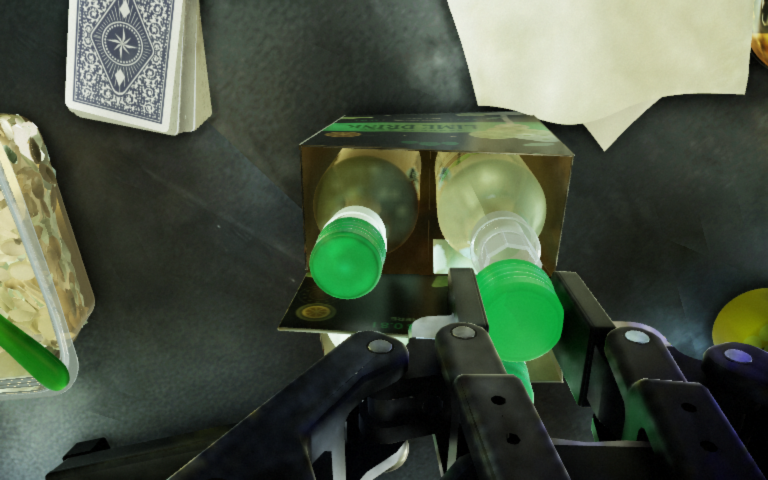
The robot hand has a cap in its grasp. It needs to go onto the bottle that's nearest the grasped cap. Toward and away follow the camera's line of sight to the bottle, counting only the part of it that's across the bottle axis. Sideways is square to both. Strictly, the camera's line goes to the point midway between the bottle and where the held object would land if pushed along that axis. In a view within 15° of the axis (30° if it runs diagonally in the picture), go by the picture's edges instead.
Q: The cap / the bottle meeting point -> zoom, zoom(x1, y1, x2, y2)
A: zoom(440, 210, 610, 380)
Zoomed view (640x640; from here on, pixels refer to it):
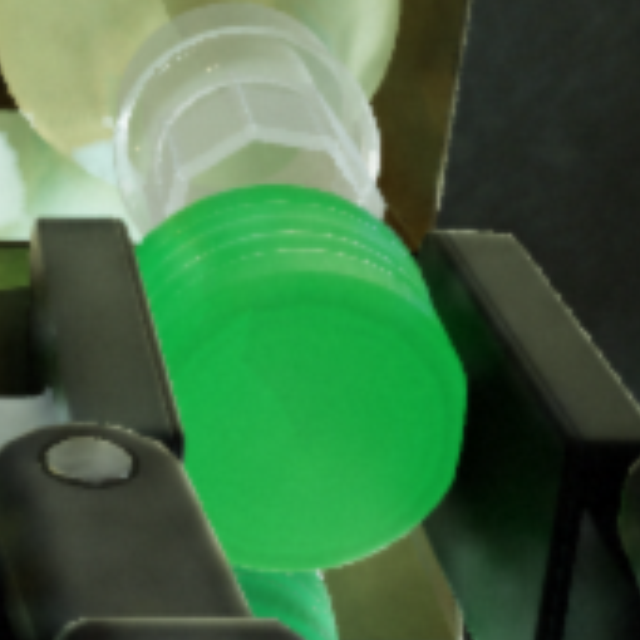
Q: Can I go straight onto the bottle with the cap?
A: No. Move the cap 3.2 mm to the right and 2.5 mm further from the camera. Then guide it straight on.
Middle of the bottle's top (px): (270, 228)
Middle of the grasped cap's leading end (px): (260, 320)
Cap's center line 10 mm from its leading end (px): (281, 381)
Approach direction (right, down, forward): [0.07, -0.35, 0.94]
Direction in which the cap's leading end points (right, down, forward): [0.05, -0.37, 0.93]
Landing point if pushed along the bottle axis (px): (227, 214)
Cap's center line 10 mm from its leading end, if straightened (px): (278, 378)
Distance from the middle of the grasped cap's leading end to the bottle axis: 4.0 mm
